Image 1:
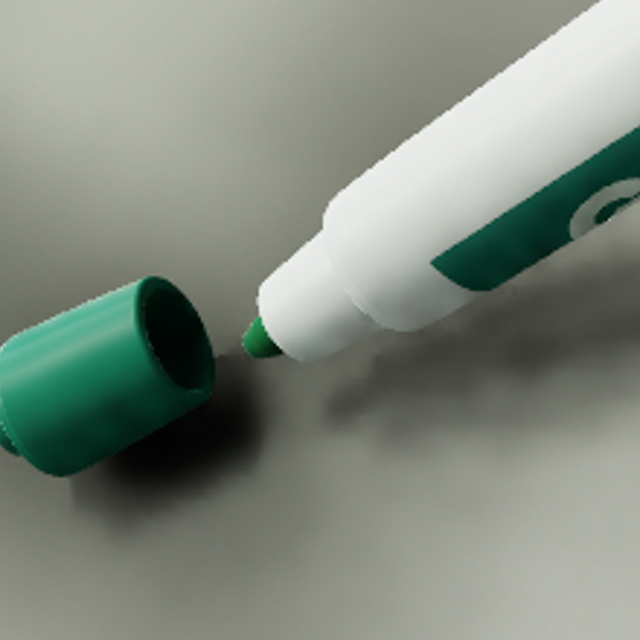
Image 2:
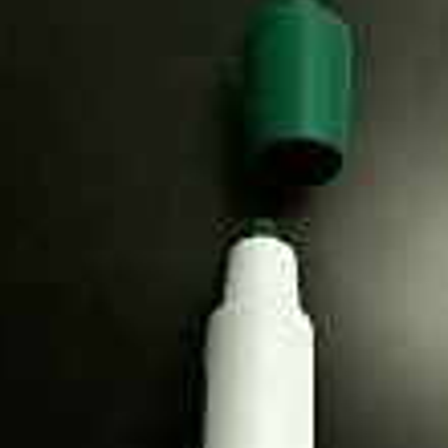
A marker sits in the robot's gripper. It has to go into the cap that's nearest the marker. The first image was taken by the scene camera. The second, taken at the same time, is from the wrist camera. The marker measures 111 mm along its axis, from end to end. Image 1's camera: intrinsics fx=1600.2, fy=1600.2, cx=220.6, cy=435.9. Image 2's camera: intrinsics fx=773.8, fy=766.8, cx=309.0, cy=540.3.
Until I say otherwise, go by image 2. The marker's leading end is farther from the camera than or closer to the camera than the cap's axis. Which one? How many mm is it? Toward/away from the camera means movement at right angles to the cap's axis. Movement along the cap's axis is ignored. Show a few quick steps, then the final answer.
Image 2: leading end at [263, 222], cap at [296, 165]
Image 1: leading end at [251, 347], cap at [178, 339]
Let g be the gap along the axis, d the offset away from image 2's camera, and s the offset to the right in image 2
s ≈ -5.4 mm
In image 2 it looks 9.1 mm out along the axis: 0.87 g + 0.49 d + 0.01 s = 9.1
In image 1 it looks 4.4 mm across the axis (down is positive): 0.61 d - 0.79 s = 4.4
Solving: g = 10.4 mm, d = 0.2 mm
=> 0.2 mm farther
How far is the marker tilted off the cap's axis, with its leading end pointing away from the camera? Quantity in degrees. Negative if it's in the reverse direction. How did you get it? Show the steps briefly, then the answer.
If it were straight, the marker would be seen about 64° from end-on
It's seen about 51° from end-on
Its tail end leans 64 - 51 = 13° closer to the camera, so its leading end points farther from the camera
=> 13
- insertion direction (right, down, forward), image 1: [-0.81, 0.33, 0.49]
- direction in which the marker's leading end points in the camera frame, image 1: [-0.65, 0.40, 0.65]
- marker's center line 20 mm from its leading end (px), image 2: [260, 322]
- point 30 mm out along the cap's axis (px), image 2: [292, 333]
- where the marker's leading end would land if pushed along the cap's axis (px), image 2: [265, 165]
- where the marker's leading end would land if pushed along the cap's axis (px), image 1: [181, 377]
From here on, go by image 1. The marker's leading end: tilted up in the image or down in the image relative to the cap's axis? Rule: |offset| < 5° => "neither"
down
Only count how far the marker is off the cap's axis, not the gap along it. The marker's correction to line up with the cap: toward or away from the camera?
Away
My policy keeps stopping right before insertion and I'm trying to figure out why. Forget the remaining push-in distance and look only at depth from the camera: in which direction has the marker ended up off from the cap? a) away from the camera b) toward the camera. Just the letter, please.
b
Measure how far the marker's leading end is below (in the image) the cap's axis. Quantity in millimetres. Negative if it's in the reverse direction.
4.5
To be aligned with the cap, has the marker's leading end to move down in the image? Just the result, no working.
no
